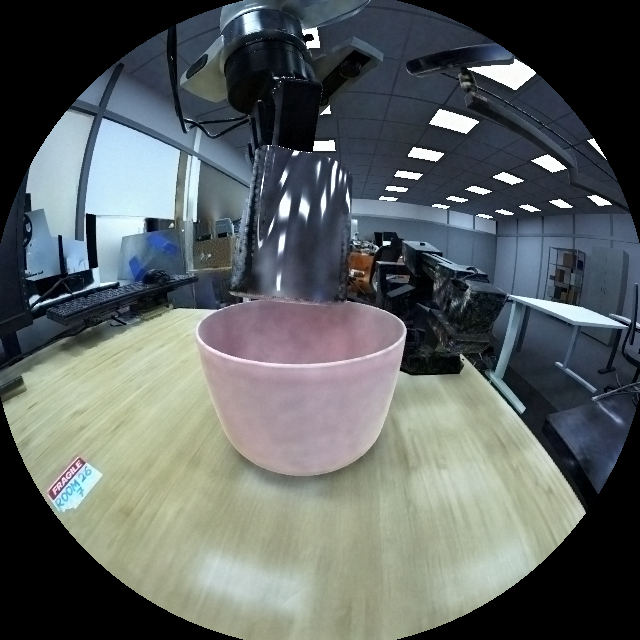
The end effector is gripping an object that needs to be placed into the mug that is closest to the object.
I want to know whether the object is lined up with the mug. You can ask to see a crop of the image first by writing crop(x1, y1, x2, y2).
crop(140, 120, 490, 470)
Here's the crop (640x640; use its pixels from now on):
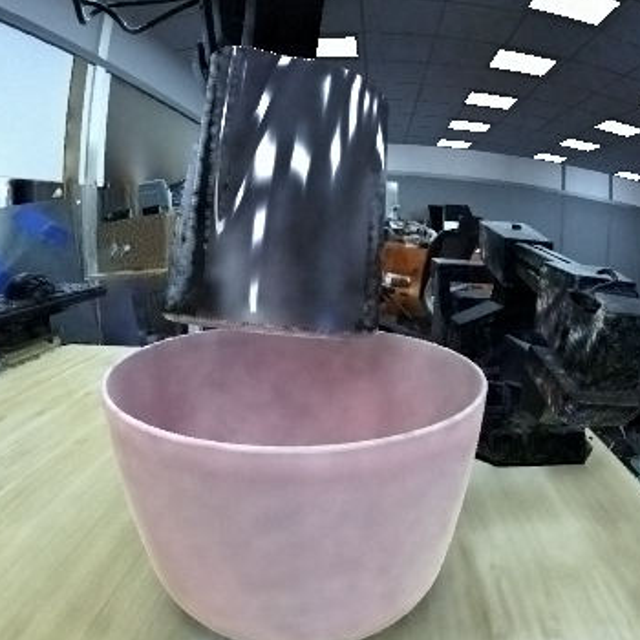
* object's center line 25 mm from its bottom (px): [277, 256]
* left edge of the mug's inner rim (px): [119, 364]
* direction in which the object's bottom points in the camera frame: [-0.11, 0.98, 0.13]
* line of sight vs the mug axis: 73°
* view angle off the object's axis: 87°
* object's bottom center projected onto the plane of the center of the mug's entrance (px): [269, 353]

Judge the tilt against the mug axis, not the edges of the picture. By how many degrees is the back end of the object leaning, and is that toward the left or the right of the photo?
6°, toward the right.

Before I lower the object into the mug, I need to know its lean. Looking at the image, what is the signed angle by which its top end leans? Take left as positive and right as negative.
-6°

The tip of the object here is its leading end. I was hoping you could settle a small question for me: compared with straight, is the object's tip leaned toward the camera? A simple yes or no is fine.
Yes

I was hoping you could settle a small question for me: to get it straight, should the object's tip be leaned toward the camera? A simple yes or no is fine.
No

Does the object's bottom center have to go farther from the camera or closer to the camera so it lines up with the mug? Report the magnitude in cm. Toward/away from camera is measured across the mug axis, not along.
1.12 cm closer

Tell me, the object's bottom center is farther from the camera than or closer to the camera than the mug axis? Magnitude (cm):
1.12 cm farther
